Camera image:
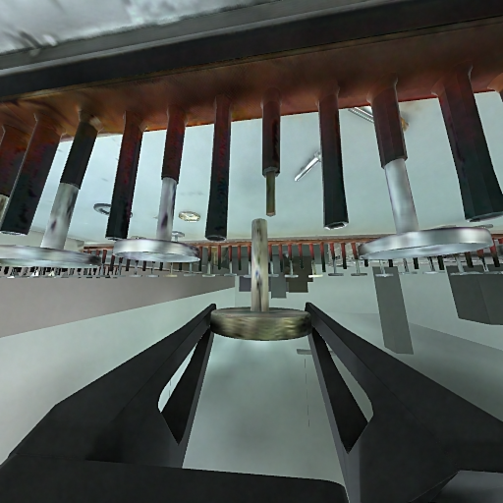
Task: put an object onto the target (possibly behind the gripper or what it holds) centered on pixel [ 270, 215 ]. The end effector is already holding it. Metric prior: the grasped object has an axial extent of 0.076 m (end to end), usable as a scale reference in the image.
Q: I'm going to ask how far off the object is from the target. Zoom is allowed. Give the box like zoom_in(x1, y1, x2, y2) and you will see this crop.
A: zoom_in(200, 190, 300, 290)
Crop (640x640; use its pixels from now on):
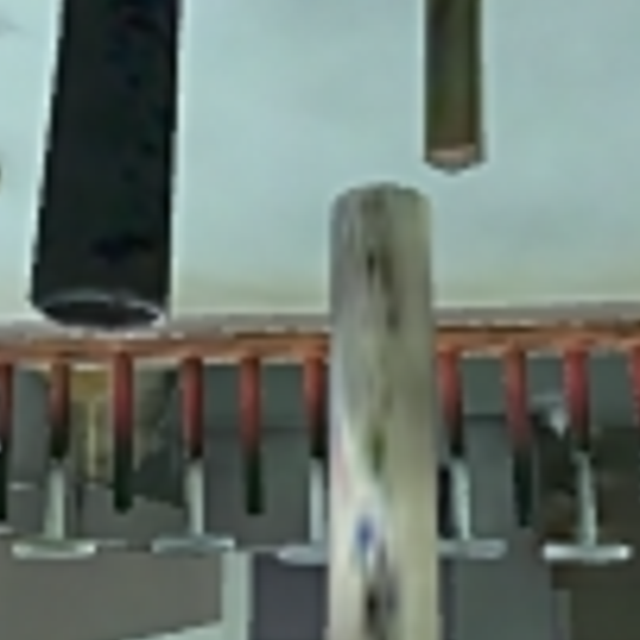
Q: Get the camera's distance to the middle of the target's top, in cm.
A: 13.2 cm
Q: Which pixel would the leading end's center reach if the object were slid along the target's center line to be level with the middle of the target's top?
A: (380, 146)
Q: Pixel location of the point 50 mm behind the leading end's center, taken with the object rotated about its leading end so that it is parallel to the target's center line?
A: (387, 615)
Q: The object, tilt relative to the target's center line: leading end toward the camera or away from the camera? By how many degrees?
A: away, 5 deg
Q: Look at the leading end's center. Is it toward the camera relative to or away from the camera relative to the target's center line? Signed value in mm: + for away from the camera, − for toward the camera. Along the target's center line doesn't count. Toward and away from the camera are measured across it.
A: -6
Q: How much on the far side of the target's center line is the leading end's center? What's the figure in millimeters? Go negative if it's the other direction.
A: -6
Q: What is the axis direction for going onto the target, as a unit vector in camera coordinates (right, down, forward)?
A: [0.00, -0.98, 0.19]
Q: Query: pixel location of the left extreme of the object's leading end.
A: (332, 209)
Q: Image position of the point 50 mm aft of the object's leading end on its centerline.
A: (383, 615)
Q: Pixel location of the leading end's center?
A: (381, 207)
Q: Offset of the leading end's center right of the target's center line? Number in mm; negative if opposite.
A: -9
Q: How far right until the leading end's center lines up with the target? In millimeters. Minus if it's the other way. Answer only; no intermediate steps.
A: 9
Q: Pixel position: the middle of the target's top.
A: (454, 162)
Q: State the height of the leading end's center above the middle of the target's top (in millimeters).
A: 8 mm
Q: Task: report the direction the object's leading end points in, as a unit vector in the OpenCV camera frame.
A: [0.01, -0.96, 0.27]
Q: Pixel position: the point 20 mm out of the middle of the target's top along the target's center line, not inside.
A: (458, 308)
